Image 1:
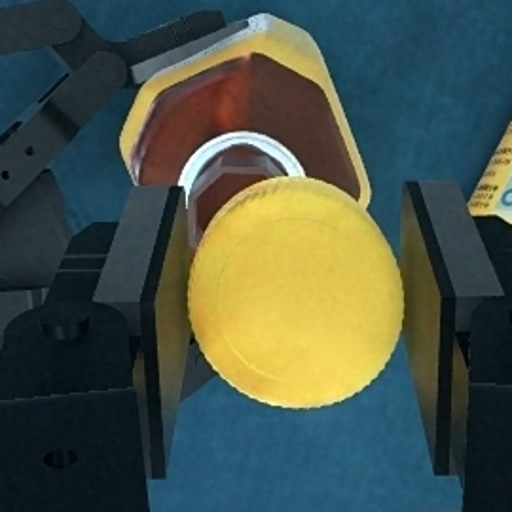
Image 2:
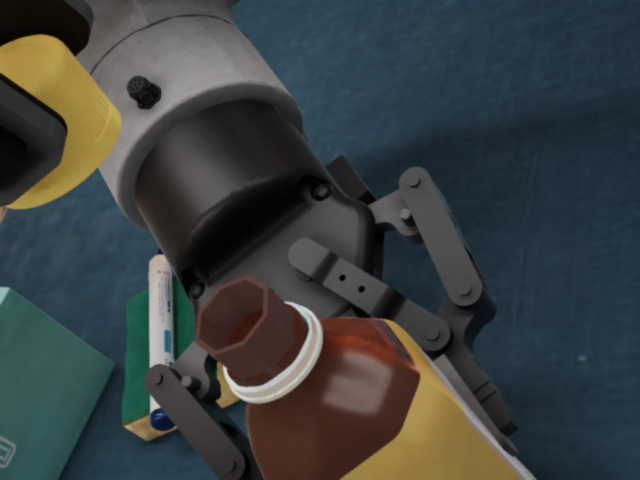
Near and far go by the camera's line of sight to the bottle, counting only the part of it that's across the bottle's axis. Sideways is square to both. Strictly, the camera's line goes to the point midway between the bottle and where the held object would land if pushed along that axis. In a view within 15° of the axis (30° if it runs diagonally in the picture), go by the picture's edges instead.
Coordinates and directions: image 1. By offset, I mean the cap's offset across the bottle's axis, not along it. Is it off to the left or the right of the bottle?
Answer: right

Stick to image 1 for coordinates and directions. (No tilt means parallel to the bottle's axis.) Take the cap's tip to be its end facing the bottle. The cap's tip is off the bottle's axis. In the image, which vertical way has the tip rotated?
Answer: Down

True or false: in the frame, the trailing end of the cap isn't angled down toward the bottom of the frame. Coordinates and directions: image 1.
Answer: True

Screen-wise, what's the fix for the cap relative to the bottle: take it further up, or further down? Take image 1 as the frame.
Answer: Take it further down on the screen.
